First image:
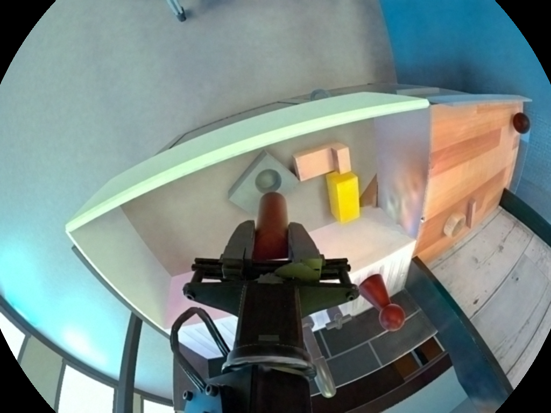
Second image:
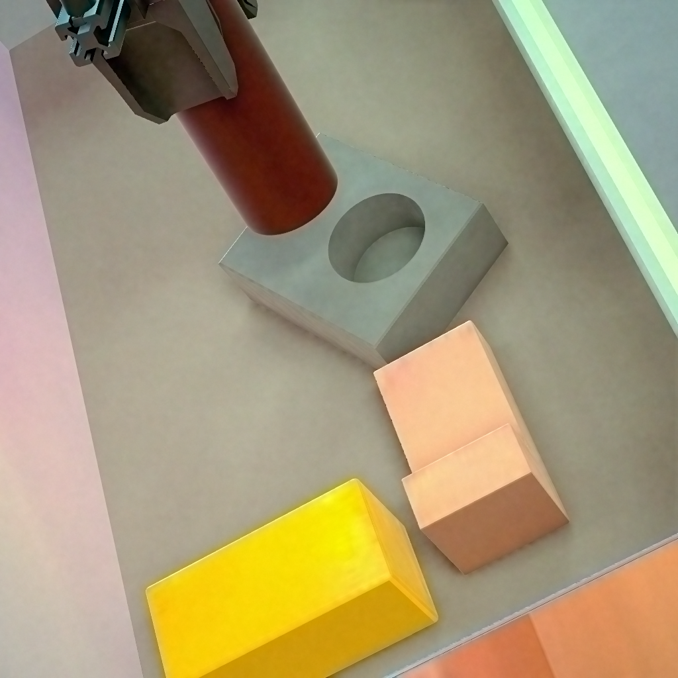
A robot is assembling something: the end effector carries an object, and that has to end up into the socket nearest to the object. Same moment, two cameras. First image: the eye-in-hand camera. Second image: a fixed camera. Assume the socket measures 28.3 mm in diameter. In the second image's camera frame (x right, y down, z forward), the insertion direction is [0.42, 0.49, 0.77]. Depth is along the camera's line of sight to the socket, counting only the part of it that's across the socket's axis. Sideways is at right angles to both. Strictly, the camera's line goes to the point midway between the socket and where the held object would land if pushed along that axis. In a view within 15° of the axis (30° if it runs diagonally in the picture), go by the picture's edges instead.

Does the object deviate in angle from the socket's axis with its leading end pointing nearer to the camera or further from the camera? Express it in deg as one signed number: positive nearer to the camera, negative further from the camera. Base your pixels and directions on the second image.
+11

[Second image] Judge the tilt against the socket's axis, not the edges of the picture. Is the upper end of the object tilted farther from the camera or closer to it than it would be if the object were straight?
farther

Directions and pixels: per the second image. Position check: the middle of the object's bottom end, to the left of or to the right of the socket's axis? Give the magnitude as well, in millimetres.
left, 11.4 mm

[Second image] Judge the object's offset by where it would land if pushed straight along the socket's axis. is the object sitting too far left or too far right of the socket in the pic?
too far left

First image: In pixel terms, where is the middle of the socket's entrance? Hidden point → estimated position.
x=268, y=181

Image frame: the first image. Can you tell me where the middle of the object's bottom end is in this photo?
x=272, y=203

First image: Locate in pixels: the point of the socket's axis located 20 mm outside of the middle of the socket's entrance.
x=272, y=189

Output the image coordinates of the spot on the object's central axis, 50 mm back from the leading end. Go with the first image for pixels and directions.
x=272, y=235

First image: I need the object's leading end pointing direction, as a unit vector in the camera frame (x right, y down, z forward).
[0.00, -0.50, 0.87]

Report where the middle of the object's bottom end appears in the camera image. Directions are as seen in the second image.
x=291, y=199

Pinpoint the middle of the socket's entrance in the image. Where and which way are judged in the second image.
x=376, y=237

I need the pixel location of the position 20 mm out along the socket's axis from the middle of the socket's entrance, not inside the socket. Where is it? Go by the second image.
x=344, y=195

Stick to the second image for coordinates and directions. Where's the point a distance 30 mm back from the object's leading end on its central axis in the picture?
x=238, y=112

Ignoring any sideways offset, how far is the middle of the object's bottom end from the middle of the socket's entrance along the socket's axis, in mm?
24.4 mm

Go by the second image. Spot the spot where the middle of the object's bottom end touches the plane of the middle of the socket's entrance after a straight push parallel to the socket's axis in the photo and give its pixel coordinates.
x=331, y=249

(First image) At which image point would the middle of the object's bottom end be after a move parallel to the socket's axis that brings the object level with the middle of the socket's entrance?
x=268, y=193

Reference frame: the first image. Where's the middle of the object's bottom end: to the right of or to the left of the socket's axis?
left
